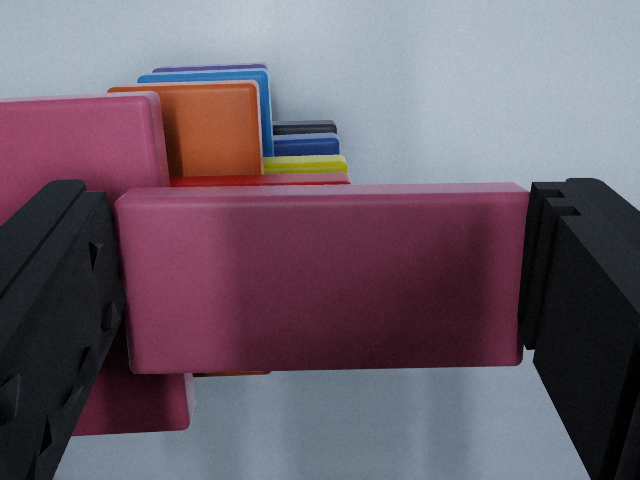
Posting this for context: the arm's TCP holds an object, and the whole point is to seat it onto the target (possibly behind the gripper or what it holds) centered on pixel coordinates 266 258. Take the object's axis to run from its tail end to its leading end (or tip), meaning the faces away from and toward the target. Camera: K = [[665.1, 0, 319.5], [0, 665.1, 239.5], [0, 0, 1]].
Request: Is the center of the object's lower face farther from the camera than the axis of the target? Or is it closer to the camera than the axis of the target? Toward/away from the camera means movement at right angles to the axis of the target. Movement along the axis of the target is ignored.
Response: Closer
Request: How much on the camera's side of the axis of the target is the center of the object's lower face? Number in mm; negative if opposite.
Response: 2.9
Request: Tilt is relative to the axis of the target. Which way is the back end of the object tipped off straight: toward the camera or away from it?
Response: The back end is tipped toward the camera.
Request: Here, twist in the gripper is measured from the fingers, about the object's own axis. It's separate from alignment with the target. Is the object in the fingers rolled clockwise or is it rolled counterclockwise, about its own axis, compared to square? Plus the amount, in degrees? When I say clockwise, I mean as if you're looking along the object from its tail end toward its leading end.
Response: Counterclockwise, 1°
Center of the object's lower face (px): [324, 267]
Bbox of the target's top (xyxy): [170, 181, 355, 330]
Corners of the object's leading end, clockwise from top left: [127, 186], [518, 180], [506, 342], [143, 349]
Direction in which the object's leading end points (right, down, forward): [-0.02, -0.28, 0.96]
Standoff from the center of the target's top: 10.2 mm
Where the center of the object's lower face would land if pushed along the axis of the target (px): [322, 239]
